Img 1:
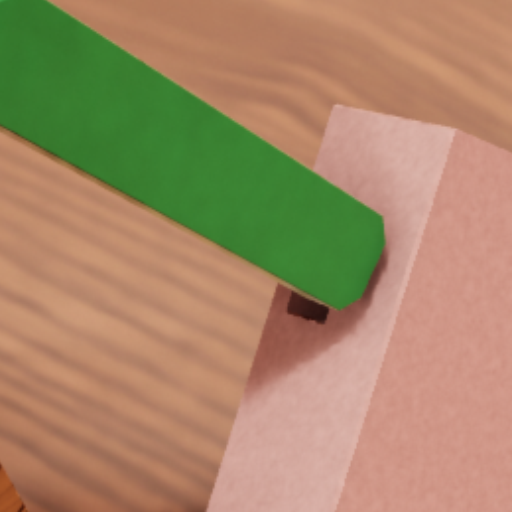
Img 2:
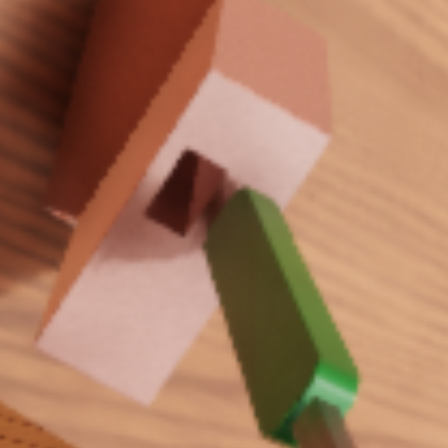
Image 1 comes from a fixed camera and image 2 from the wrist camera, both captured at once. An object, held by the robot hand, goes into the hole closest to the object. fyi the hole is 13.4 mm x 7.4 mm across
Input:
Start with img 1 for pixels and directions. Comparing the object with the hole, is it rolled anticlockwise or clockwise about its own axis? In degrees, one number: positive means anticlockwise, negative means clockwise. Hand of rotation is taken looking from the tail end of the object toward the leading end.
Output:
-2.8
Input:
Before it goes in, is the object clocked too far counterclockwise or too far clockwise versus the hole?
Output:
clockwise
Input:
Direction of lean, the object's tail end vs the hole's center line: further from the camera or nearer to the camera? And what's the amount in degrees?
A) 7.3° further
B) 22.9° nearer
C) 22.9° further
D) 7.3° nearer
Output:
D
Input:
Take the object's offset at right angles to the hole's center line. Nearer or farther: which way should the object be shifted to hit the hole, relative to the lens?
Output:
Farther
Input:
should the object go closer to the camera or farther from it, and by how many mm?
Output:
farther from the camera, 8.5 mm
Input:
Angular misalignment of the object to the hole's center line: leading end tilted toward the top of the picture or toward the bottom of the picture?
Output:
down
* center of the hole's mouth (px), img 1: [321, 265]
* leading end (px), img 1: [356, 264]
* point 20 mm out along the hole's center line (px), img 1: [194, 224]
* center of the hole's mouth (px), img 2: [185, 192]
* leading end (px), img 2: [237, 219]
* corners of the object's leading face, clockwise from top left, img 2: [238, 183], [271, 202], [235, 254], [202, 236]
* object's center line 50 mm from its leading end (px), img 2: [296, 369]
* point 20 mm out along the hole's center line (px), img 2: [174, 248]
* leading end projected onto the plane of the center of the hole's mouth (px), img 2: [237, 212]
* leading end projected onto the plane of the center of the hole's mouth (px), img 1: [371, 269]
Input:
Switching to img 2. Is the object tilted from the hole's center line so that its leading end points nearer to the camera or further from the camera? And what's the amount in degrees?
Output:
further, 4.2°
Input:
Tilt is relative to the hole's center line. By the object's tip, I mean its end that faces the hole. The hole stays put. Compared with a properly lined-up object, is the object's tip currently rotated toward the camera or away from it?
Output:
The tip is rotated 4.2° away from the camera.
